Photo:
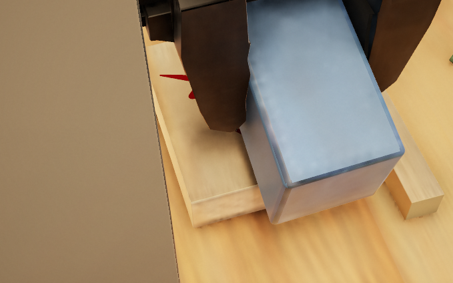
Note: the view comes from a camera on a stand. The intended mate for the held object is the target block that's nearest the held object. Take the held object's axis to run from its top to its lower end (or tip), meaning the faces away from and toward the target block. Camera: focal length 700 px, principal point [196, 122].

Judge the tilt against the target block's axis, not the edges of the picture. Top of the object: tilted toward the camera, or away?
Toward

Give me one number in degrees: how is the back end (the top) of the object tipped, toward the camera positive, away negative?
+13.5°

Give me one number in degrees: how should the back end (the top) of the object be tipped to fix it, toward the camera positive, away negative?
-13.5°

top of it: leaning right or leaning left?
right

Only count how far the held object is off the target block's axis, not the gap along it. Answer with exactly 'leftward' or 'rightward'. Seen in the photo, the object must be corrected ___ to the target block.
leftward

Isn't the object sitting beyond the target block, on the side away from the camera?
No

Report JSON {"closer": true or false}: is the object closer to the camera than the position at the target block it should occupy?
{"closer": true}
